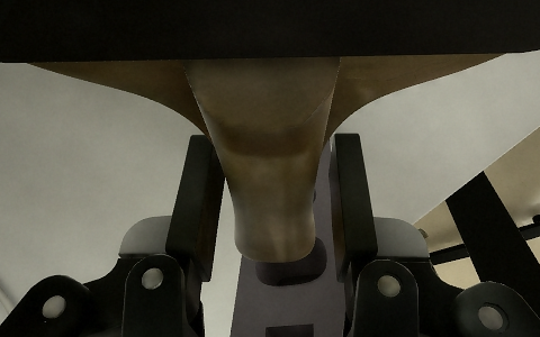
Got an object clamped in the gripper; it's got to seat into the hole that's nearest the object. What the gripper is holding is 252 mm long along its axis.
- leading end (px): (274, 232)
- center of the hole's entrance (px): (290, 259)
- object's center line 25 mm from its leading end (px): (273, 208)
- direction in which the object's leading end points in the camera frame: [0.03, 0.50, 0.87]
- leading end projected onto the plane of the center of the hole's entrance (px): (290, 273)
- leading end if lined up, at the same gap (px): (275, 218)

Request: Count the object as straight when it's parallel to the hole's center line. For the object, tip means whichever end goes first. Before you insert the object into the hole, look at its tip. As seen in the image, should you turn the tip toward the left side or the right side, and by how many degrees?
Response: The right side, 6 degrees

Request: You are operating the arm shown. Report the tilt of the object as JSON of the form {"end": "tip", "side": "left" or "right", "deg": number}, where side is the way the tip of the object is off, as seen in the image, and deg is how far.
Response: {"end": "tip", "side": "left", "deg": 6}

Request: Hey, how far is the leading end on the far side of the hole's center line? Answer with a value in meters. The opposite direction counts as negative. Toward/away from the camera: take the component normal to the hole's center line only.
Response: -0.0077

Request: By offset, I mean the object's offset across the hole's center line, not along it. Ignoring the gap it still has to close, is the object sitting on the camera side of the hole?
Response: Yes

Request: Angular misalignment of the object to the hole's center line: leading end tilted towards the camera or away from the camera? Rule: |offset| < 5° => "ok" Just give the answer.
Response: away

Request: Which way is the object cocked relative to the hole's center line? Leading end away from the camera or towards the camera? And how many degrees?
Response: 24° away
